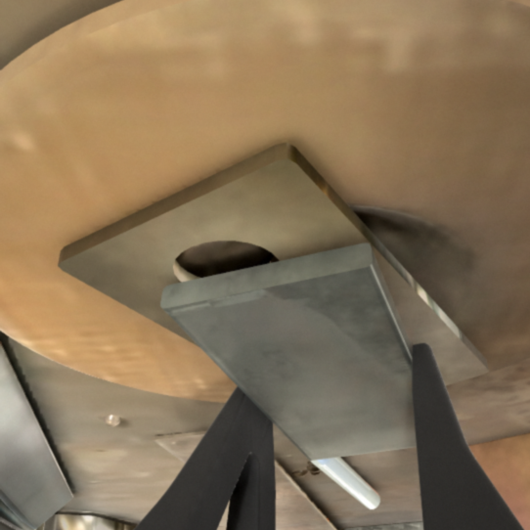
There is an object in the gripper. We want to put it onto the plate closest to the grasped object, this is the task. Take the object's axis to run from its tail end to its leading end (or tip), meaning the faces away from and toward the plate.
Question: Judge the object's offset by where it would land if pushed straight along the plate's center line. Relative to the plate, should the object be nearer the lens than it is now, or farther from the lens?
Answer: Nearer
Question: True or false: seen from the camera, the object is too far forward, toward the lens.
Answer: False
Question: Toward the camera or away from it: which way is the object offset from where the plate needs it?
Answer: Away
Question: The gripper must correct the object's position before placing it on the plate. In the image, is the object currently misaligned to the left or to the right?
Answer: To the right
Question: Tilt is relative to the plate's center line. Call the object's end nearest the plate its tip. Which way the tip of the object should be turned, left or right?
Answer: It should be turned to the left.
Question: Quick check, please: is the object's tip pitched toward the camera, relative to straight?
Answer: No
